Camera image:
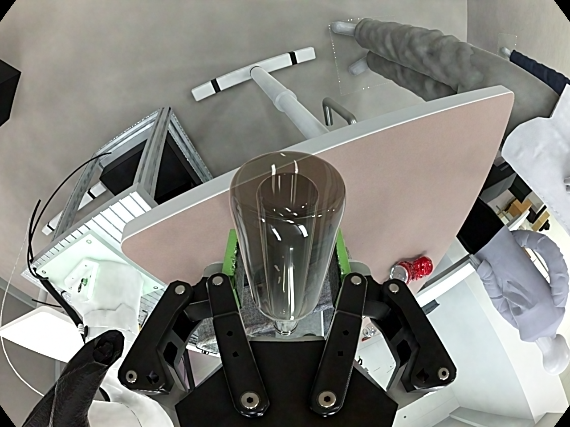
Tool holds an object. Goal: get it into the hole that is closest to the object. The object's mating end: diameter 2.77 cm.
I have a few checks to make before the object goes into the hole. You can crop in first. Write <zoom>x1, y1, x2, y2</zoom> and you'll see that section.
<zoom>210, 270, 340, 400</zoom>
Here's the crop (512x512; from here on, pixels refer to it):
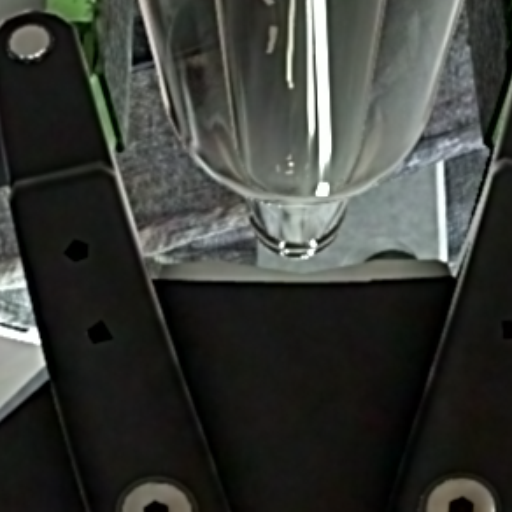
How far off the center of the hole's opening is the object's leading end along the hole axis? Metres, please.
Hard to tell when looking along the axis: probably 0.119 to 0.159 m. A side view would settle it.
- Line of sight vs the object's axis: 17°
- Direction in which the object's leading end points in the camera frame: [0.00, 0.70, 0.72]
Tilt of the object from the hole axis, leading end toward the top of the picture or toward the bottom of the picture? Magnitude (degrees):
Down, 6°
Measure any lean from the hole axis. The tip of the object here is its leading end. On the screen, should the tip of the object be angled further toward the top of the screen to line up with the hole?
Yes
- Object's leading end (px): (296, 217)
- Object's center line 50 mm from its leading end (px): (297, 155)
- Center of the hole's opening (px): (380, 276)
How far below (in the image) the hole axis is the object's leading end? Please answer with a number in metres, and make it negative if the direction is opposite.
0.000
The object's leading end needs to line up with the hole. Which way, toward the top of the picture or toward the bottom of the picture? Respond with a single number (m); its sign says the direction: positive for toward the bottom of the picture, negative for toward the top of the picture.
0.000
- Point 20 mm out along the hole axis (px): (372, 270)
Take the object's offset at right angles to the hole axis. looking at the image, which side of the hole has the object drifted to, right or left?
left
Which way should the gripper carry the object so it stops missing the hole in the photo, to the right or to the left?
It should carry it to the right.
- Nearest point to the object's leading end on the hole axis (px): (311, 216)
